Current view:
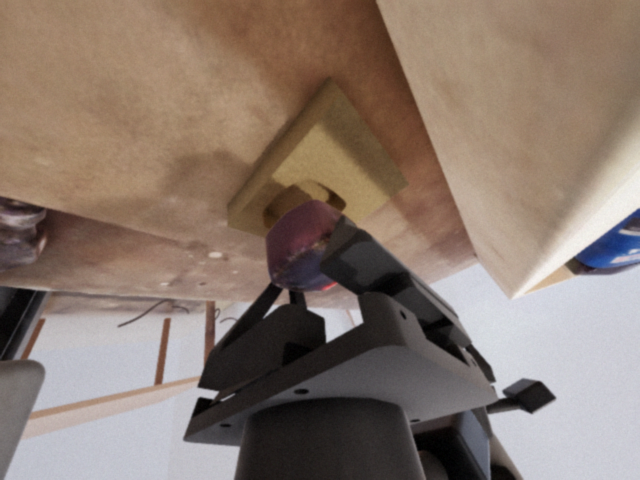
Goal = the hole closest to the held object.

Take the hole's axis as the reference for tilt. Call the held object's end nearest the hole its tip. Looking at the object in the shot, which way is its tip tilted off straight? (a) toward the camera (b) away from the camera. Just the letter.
b
